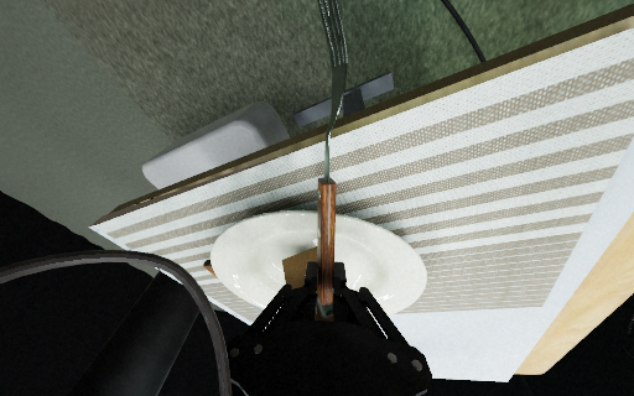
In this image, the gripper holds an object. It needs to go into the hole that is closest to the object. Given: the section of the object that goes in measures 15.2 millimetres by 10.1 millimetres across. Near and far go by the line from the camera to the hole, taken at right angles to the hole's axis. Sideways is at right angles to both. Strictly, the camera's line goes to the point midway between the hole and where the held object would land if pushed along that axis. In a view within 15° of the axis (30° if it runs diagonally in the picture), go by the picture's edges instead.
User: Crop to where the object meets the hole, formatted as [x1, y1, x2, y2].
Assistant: [250, 250, 380, 380]
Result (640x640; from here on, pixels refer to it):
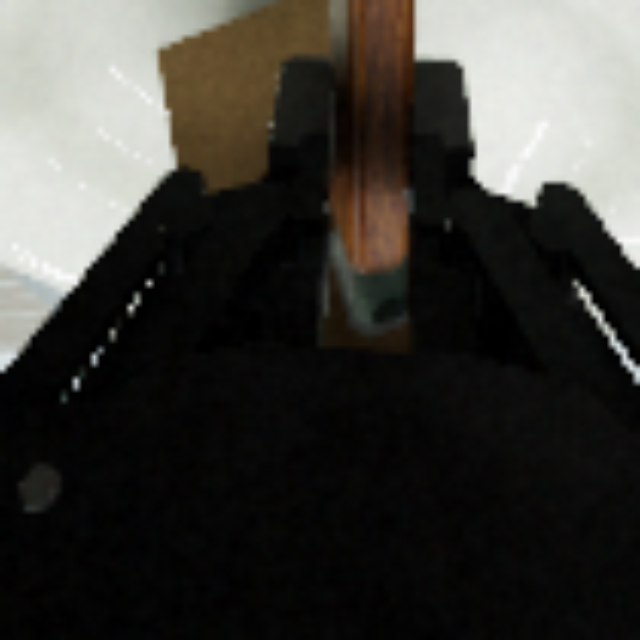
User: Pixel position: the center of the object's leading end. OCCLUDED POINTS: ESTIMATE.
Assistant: x=368, y=241
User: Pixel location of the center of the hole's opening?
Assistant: x=375, y=269
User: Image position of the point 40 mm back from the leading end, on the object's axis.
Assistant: x=372, y=47
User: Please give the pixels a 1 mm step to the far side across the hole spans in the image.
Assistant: 6.2
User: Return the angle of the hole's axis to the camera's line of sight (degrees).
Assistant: 25°
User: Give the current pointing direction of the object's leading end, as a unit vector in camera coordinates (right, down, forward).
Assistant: [0.00, 0.91, 0.41]
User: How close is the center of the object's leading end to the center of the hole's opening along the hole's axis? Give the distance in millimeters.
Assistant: 4 mm
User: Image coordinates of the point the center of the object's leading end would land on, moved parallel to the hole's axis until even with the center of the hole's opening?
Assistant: x=374, y=252
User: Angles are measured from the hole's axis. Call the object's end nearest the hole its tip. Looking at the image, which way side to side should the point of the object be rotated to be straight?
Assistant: Right
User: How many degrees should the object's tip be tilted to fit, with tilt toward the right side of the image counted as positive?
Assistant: 18°
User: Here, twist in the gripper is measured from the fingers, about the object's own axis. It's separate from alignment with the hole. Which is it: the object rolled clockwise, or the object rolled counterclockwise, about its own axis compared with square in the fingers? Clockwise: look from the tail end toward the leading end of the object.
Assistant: counterclockwise
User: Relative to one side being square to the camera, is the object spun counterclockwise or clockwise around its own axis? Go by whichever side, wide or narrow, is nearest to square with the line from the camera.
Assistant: counterclockwise
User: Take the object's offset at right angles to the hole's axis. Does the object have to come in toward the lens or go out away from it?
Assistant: in
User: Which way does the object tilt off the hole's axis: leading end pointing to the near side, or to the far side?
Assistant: near side
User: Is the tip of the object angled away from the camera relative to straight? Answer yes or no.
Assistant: no
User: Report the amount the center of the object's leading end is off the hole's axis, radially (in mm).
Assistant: 3 mm
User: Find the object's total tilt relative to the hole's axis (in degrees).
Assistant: 20°
